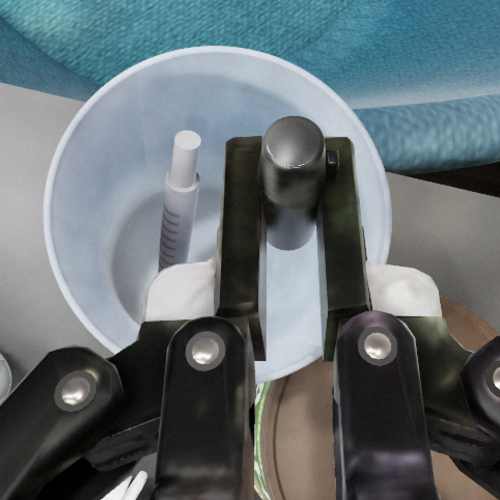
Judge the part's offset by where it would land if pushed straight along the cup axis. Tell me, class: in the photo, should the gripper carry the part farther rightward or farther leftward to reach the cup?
It should carry it farther leftward.

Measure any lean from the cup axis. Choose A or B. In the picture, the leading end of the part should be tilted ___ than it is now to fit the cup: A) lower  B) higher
B

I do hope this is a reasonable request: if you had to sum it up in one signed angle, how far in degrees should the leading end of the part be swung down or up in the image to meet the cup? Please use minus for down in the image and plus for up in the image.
+4.7°

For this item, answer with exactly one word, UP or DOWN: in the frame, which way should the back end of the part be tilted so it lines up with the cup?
DOWN

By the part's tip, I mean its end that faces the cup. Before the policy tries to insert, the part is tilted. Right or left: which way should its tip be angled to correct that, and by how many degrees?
Left, 10.6 degrees

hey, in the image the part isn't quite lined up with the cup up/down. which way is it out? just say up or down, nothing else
down
